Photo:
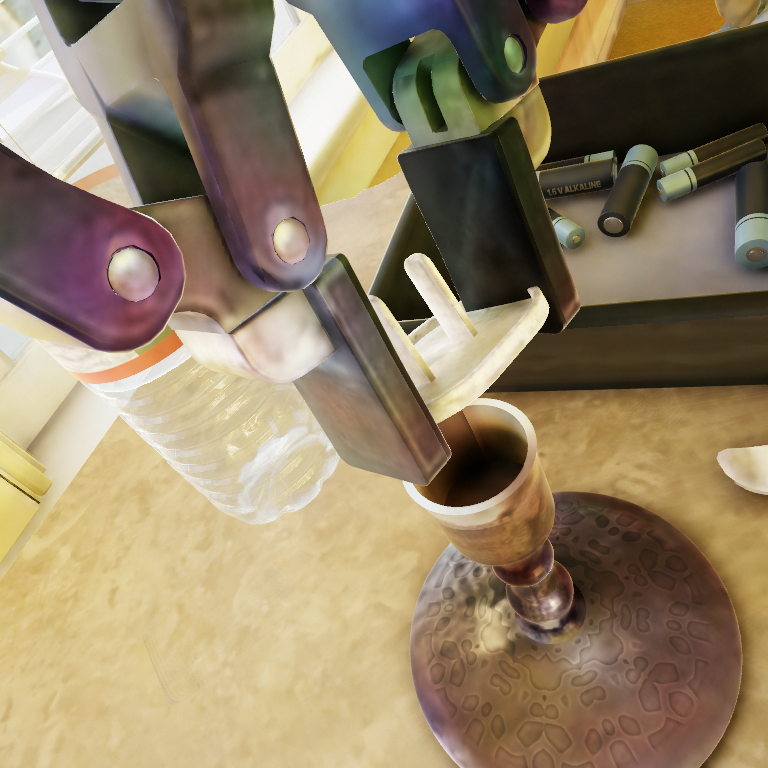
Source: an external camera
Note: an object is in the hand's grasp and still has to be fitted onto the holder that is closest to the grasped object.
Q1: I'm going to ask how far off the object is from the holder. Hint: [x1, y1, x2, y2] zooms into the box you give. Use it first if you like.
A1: [300, 170, 690, 560]
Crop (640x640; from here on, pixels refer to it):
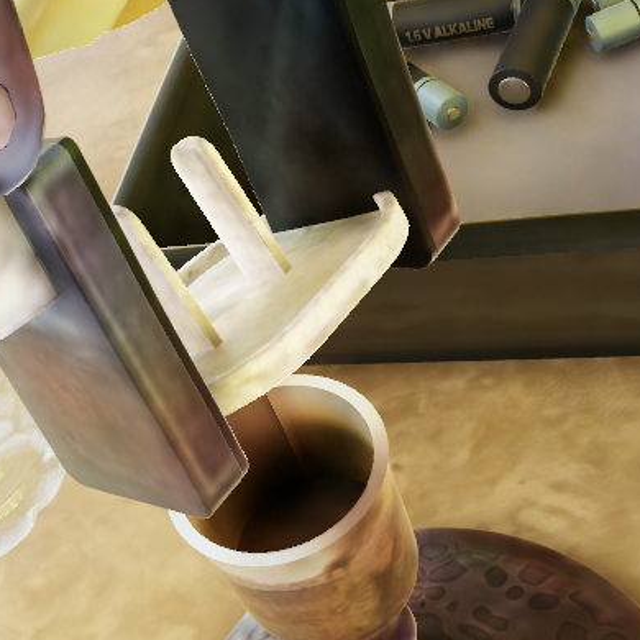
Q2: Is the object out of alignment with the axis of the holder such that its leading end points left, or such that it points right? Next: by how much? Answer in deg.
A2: right, 7 degrees
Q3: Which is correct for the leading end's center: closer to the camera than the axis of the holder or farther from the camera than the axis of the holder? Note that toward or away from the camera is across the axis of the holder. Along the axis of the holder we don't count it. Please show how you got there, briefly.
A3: Leading end at [243, 320], holder at [273, 464]
Gap along the axis ≈ 28.5 mm
Pushed straight on, it lands at [317, 472]
Its miss has a component of 27.3 px closer to the camera
Scale that way ≈ 6.21 px/mm
Offset = 27.3 / 6.21 = 4.4 mm
Final answer: closer
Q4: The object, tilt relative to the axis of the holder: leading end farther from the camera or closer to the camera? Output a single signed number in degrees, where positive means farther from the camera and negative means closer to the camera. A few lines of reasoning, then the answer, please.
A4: If it were straight, the object would be seen about 47° from end-on
It's seen about 70° from end-on
Its tail end leans 70 - 47 = 23° farther from the camera, so its leading end points closer to the camera
Final answer: -23
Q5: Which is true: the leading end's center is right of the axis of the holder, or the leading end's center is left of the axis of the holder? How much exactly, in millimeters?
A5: right, 4.5 mm
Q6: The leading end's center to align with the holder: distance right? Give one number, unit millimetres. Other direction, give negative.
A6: -4.5
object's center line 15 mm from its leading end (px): [167, 206]
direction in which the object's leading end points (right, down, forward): [0.55, 0.77, 0.31]
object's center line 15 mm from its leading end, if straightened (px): [194, 219]
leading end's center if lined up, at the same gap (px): [194, 315]
